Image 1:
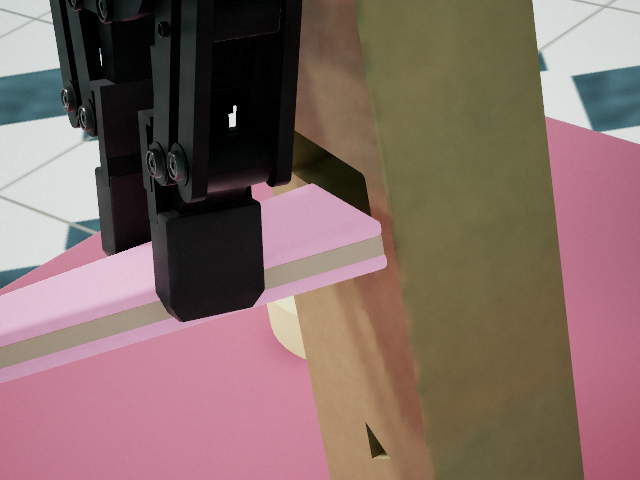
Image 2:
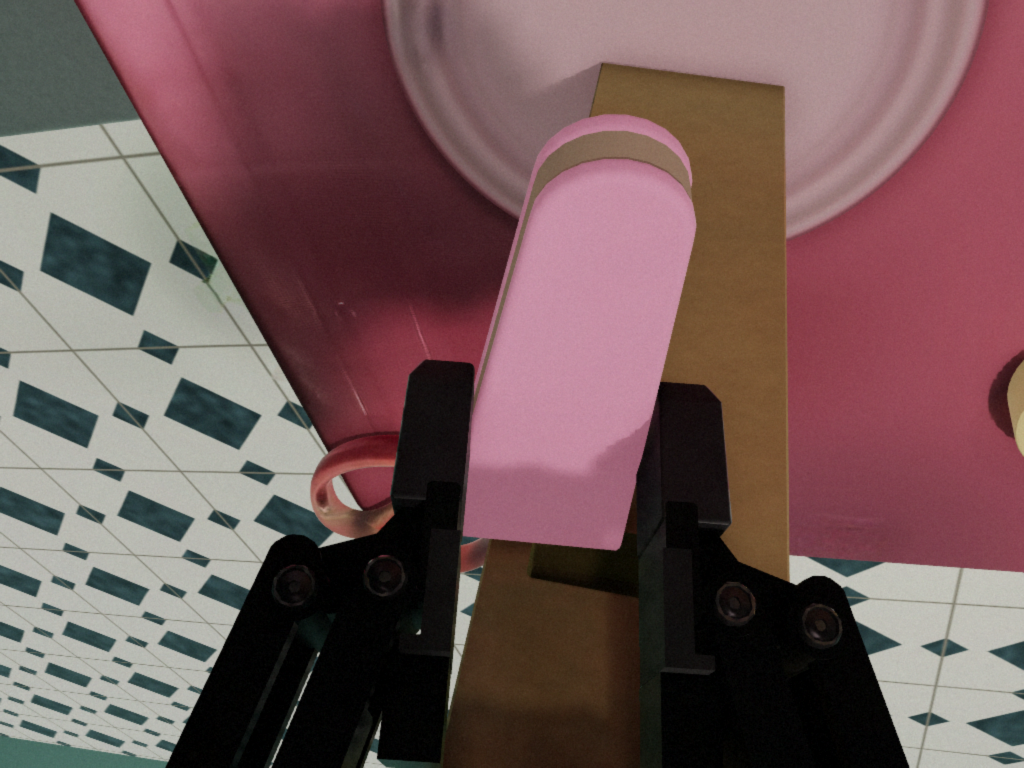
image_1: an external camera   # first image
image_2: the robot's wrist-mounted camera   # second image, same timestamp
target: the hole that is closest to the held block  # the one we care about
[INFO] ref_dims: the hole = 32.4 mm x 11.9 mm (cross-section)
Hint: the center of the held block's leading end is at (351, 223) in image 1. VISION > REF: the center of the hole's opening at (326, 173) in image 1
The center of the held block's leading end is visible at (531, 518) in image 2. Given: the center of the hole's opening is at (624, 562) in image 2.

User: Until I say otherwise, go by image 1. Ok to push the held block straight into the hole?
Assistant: No. Swing the held block's back end 5° toward the bottom of the picture and 3° nearer to the camera, pivoting on its leading end. Roll it 8° clockwise, as seen from its back end. Move the held block 11 mm toward the top of the picture and 13 mm further from the camera. Then slide it straight in.
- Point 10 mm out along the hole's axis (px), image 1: (283, 192)
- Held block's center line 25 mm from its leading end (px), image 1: (231, 262)
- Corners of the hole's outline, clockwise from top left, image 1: (281, 121), (364, 174), (373, 228), (291, 172)
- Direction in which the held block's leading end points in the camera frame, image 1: [0.90, -0.29, 0.33]
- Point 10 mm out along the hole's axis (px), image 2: (632, 533)
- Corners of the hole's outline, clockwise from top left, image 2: (537, 516), (721, 549), (718, 613), (525, 576)
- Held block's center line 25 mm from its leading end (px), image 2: (552, 443)
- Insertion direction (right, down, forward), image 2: [-0.03, 0.63, 0.77]
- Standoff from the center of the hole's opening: 5 mm
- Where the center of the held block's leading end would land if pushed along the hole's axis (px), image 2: (530, 533)
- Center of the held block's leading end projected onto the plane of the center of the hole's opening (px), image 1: (372, 213)
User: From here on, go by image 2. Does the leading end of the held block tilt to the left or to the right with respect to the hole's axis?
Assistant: Left
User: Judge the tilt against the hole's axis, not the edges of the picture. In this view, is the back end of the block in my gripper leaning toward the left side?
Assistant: No
